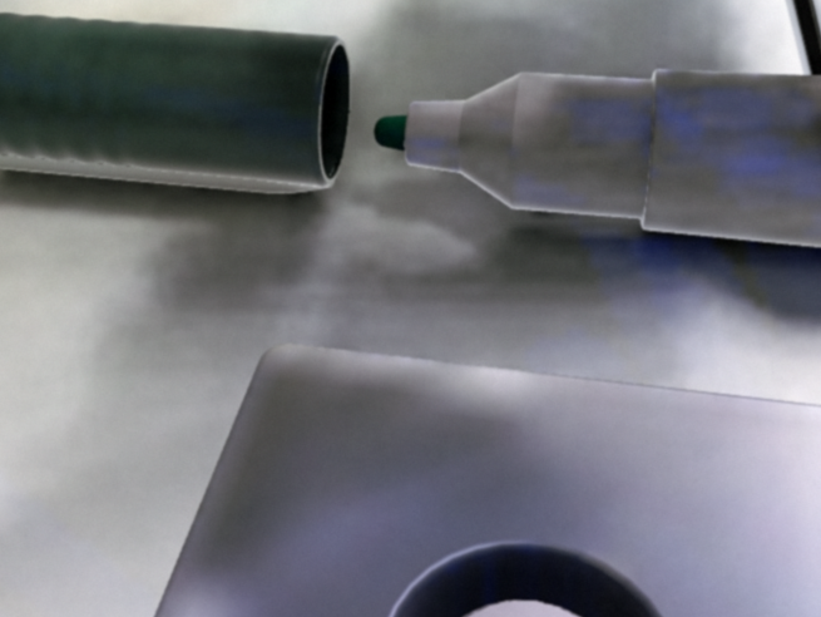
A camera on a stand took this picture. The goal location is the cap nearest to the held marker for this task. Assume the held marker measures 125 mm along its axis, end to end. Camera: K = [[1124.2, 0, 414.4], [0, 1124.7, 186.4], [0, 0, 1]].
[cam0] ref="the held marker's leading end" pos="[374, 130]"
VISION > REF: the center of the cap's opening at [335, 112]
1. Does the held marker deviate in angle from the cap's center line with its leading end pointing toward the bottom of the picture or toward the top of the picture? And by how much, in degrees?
down, 1 deg
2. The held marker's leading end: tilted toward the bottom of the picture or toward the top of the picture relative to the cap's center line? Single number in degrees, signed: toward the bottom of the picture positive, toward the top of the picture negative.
1
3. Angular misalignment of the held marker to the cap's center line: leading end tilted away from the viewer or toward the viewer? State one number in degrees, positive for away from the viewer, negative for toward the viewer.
1
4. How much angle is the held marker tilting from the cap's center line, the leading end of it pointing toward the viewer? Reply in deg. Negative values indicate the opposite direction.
-1
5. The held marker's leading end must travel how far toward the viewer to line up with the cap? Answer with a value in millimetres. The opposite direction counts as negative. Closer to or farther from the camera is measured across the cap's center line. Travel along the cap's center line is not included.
0.1
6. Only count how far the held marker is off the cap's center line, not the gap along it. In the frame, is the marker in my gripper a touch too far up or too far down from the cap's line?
down
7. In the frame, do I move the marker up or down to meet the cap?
up
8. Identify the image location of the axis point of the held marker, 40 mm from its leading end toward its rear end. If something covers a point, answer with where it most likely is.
[742, 156]
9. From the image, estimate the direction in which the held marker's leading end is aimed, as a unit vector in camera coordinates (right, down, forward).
[-0.98, -0.08, 0.16]
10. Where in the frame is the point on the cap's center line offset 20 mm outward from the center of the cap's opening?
[513, 126]
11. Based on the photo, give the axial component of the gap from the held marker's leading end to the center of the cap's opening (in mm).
4.6 mm
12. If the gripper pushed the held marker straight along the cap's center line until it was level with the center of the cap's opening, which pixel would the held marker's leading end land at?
[334, 127]
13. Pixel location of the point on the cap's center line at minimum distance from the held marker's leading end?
[375, 115]
